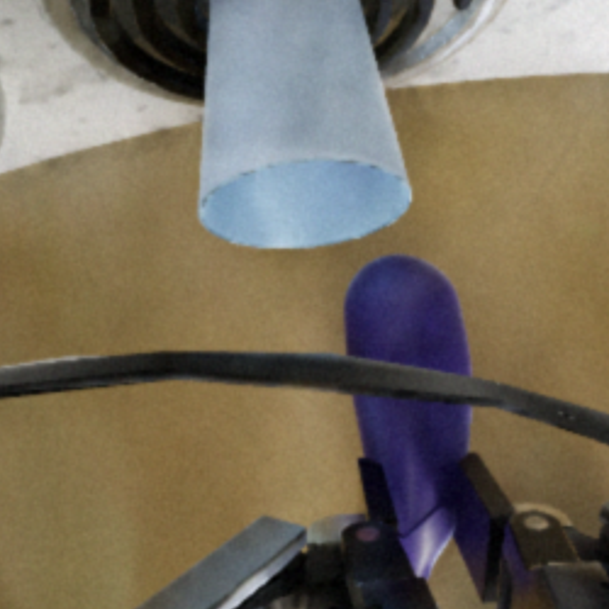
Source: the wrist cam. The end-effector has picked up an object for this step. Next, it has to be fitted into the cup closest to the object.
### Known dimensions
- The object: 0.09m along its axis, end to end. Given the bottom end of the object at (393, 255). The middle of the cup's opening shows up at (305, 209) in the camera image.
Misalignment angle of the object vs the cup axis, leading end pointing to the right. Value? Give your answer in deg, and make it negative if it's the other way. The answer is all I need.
0

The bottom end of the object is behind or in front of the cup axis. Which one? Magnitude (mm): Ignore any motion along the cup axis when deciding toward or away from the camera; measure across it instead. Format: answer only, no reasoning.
Behind, 25 mm
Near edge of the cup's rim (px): (292, 163)
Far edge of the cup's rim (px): (315, 245)
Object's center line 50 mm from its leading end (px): (415, 448)
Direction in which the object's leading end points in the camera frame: [-0.10, -0.99, 0.02]
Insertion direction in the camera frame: [-0.09, -0.99, 0.10]

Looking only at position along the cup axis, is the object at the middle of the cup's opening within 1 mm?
No
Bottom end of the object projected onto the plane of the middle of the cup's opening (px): (391, 240)
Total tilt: 5°
